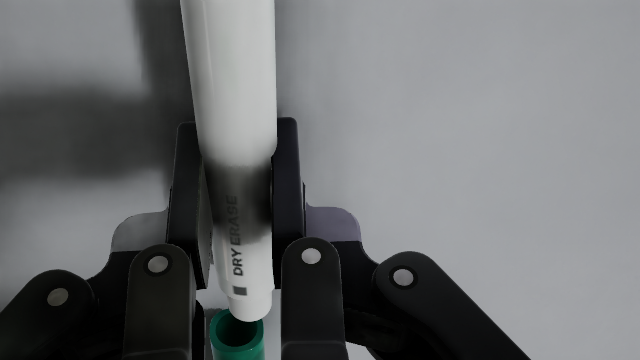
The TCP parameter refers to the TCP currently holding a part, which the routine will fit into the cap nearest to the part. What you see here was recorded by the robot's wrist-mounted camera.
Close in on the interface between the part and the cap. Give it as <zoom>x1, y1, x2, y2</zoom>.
<zoom>140, 120, 380, 360</zoom>
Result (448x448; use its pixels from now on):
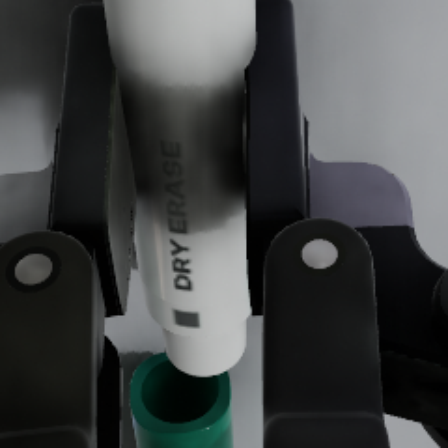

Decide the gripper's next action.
Move the part 5.0 mm to the left and 8.1 mm further from the camera. Then slide it straight in.
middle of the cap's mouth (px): [180, 389]
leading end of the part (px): [205, 345]
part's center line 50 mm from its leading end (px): [189, 124]

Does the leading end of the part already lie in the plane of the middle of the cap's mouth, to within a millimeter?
no
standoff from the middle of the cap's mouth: 23.4 mm
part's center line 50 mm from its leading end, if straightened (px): [189, 124]
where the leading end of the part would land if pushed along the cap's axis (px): [211, 424]
